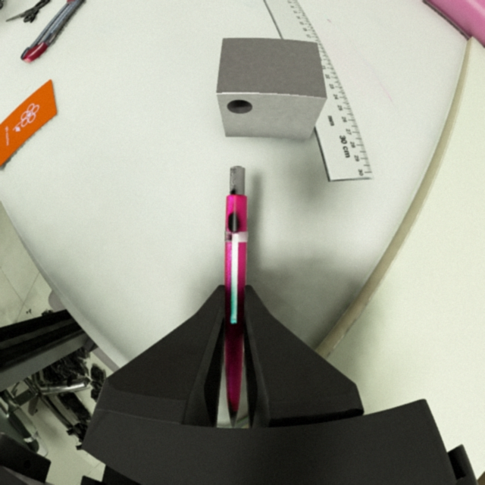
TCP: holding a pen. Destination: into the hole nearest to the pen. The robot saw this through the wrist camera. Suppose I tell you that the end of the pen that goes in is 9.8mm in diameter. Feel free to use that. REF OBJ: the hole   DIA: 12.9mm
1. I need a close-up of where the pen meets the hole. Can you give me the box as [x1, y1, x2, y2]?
[170, 70, 370, 270]
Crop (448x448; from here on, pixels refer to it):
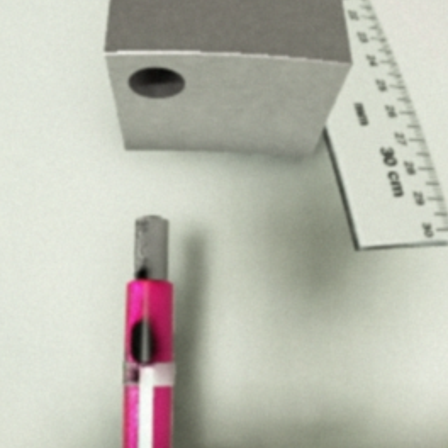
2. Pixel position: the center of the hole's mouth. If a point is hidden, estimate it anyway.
(156, 83)
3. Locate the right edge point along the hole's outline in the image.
(185, 84)
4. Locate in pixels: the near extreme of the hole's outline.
(157, 67)
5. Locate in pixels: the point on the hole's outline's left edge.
(127, 82)
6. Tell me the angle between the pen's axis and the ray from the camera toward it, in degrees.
77 deg
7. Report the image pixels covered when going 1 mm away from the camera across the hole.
2.4
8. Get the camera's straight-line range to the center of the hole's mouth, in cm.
13.1 cm
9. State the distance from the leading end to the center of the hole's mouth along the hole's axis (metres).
0.035 m
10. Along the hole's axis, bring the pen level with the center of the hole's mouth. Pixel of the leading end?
(158, 77)
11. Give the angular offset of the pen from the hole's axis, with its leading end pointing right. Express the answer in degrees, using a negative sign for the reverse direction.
-1
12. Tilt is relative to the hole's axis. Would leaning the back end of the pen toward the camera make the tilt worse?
No
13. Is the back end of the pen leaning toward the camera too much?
No
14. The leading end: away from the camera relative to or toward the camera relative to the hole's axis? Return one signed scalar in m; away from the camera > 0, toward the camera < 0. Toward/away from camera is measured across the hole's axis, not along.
-0.002
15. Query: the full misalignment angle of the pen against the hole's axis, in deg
8 deg
